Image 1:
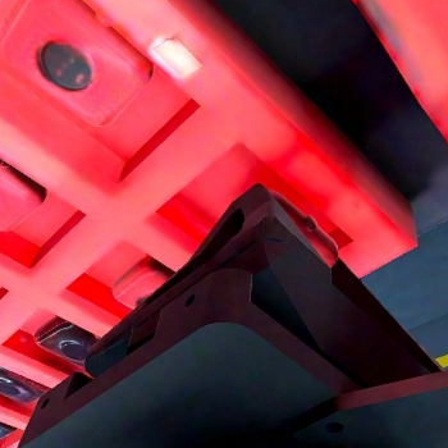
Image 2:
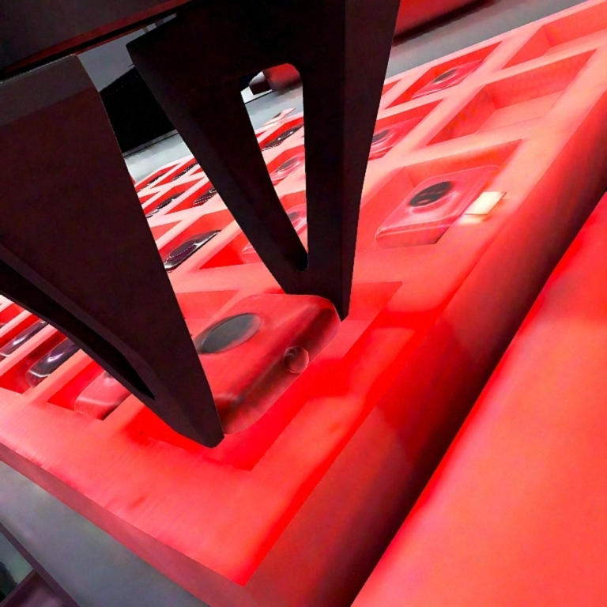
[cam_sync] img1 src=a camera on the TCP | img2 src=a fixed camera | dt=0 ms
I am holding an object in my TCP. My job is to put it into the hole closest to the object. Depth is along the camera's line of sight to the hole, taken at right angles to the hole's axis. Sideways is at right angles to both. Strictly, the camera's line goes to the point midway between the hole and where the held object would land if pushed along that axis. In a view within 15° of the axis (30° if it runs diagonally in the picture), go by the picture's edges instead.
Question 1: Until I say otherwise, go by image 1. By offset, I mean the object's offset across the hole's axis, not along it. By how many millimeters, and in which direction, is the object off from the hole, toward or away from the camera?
2.4 mm away from the camera
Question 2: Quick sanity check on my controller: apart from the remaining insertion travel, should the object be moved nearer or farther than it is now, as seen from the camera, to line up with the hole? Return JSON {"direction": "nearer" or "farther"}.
{"direction": "nearer"}
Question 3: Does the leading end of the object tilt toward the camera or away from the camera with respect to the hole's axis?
away
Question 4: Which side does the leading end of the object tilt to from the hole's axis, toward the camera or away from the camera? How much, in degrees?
away, 5°
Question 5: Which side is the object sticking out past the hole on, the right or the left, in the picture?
right
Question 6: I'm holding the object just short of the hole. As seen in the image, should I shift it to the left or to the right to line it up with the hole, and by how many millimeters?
To the left, 8.1 mm
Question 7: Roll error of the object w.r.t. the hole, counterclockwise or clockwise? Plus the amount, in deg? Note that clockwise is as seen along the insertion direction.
counterclockwise, 1°
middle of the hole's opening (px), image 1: (256, 226)
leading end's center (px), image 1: (275, 240)
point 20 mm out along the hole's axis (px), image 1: (251, 264)
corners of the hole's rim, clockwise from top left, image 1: (154, 211), (239, 139), (355, 240), (268, 291)
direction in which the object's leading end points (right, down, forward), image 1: [0.05, -0.65, 0.76]
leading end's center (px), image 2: (251, 368)
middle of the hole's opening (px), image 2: (270, 357)
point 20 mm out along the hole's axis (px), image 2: (229, 295)
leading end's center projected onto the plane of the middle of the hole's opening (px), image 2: (259, 380)
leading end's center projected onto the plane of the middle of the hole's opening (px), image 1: (276, 233)
